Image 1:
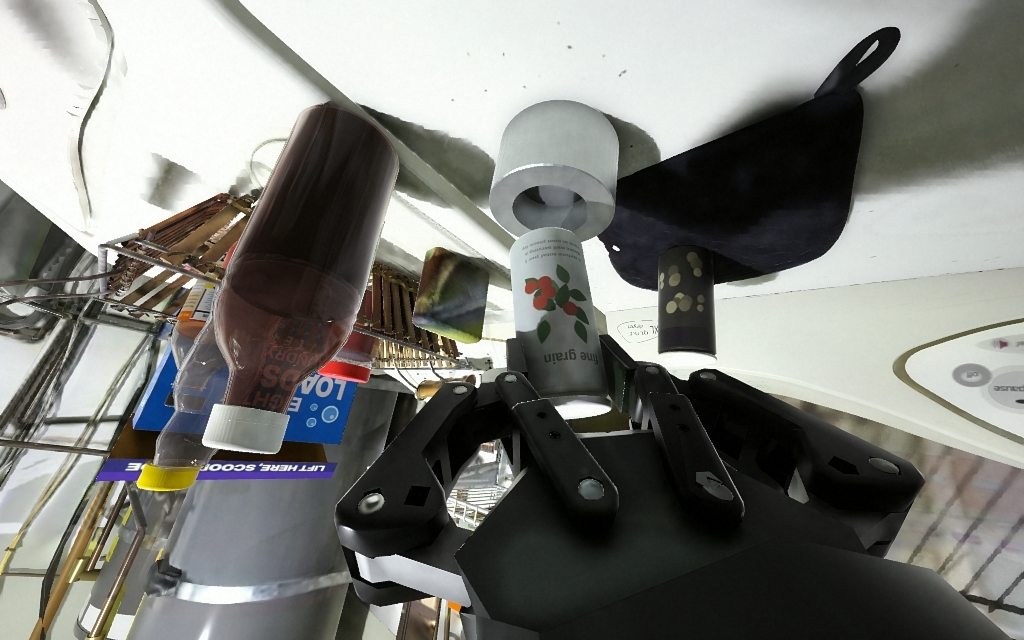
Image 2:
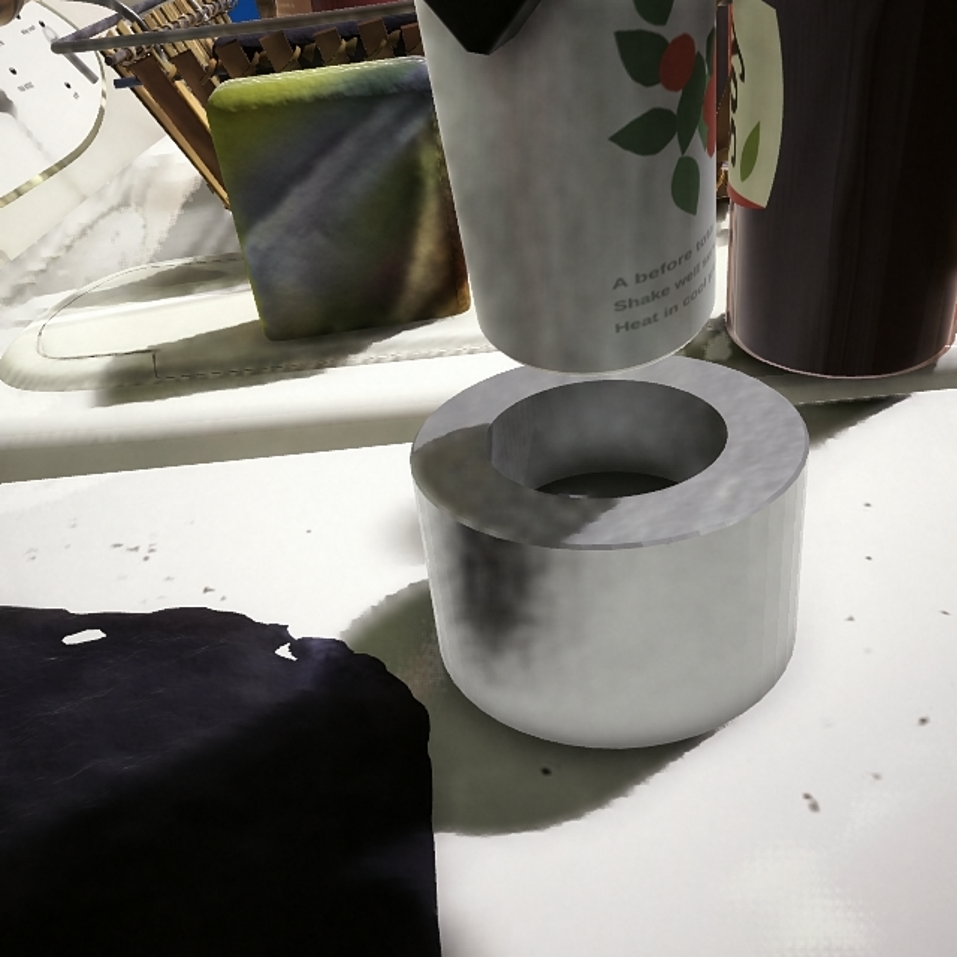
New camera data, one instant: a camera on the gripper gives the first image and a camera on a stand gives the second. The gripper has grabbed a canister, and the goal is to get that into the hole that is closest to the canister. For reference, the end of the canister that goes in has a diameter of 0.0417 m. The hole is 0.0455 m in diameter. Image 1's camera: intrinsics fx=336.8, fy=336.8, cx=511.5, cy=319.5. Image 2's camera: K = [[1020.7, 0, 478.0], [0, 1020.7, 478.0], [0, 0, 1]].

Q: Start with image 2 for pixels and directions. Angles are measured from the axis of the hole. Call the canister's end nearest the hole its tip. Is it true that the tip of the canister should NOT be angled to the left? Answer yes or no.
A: no

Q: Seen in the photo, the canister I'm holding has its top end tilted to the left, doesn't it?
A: Yes

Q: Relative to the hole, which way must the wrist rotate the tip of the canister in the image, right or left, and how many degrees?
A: Left, 2 degrees

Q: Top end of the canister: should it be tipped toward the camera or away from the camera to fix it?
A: away

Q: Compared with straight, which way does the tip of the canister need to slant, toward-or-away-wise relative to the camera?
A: Toward the camera

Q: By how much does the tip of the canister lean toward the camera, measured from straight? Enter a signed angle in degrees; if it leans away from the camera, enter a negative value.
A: -13°
